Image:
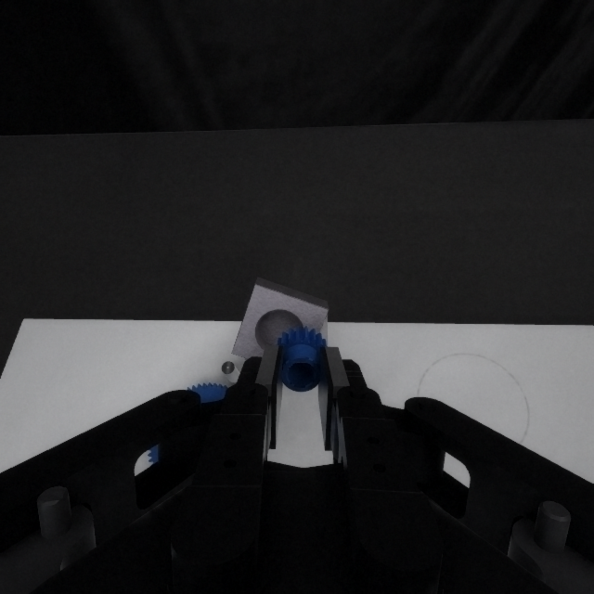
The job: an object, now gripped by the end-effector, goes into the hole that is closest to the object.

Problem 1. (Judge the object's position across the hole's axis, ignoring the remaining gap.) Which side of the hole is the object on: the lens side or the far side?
the lens side
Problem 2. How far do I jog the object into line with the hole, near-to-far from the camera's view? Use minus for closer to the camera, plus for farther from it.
+1 mm
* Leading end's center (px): (301, 349)
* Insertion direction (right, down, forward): [0.00, -0.25, 0.97]
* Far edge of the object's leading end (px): (299, 372)
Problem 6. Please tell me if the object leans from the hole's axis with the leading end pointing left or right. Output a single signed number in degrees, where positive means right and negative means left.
0
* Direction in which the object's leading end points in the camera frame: [0.01, -0.35, 0.94]
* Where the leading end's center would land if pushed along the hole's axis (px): (300, 332)
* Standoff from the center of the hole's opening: 22 mm
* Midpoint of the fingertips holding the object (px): (300, 376)
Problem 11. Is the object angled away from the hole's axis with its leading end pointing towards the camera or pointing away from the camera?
Towards
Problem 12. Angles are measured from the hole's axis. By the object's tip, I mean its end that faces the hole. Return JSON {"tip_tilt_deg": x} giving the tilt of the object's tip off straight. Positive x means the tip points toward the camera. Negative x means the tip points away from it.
{"tip_tilt_deg": 6}
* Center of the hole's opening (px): (279, 333)
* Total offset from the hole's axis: 10 mm
